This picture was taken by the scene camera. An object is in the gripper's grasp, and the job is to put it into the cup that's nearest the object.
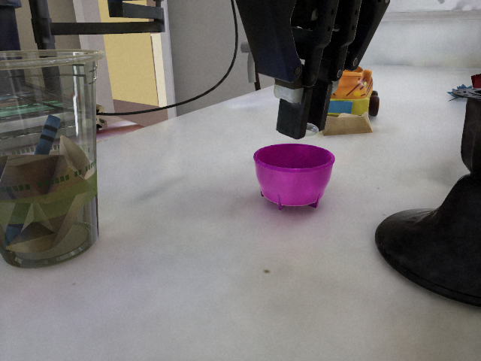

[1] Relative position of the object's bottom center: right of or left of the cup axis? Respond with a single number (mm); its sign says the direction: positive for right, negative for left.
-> 6.7

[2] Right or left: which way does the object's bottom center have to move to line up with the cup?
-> Left

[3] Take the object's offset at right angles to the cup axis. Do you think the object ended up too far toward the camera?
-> No

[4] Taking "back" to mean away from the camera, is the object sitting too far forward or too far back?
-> too far back

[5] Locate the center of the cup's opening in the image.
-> [293, 155]

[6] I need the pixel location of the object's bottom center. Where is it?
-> [303, 133]

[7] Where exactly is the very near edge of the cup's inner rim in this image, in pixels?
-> [292, 168]

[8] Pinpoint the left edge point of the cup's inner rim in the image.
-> [256, 153]

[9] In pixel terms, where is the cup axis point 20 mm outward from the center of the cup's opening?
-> [294, 128]

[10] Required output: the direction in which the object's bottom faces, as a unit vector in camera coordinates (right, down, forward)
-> [0.01, 0.92, 0.39]

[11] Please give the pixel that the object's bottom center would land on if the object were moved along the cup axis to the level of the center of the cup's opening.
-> [303, 151]
